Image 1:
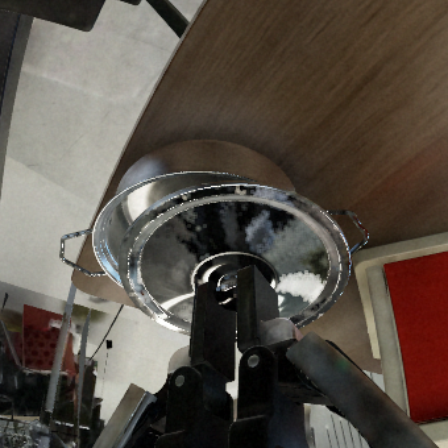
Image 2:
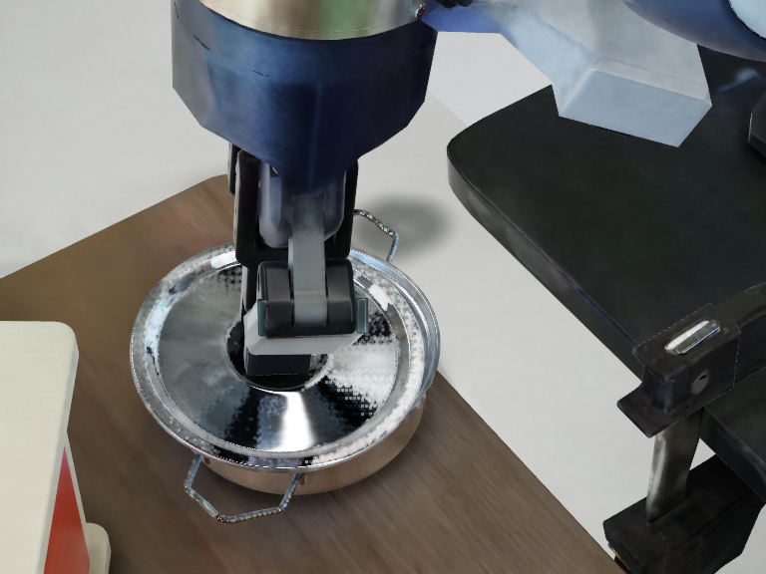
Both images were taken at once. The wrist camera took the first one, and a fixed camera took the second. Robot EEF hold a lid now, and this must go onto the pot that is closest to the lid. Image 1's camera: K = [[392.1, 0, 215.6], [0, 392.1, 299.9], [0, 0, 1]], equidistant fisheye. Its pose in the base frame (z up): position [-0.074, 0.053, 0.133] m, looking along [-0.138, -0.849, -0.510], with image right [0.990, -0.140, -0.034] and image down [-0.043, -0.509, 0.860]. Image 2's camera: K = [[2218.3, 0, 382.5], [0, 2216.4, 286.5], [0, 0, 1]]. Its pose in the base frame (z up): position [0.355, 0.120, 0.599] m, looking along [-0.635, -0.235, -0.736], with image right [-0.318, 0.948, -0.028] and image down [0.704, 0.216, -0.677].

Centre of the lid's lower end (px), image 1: (234, 275)
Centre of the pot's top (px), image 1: (203, 257)
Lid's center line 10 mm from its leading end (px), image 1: (234, 294)
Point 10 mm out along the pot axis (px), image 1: (202, 276)
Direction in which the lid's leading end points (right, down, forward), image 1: [0.03, -0.79, 0.61]
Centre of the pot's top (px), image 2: (295, 344)
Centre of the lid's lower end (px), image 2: (277, 353)
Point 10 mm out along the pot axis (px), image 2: (293, 325)
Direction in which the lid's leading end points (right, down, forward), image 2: [-0.08, 0.63, 0.77]
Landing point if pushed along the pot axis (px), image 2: (279, 372)
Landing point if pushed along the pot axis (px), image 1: (234, 257)

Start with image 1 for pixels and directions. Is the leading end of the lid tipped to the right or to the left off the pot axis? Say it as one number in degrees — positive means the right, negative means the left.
-0.3

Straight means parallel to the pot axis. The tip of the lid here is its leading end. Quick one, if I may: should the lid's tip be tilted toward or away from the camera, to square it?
Toward

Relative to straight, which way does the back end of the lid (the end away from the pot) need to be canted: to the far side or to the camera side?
Far side

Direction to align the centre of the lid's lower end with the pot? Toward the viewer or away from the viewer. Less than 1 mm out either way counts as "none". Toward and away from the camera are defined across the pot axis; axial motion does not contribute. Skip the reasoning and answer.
Away

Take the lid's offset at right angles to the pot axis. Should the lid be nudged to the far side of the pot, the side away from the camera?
Yes
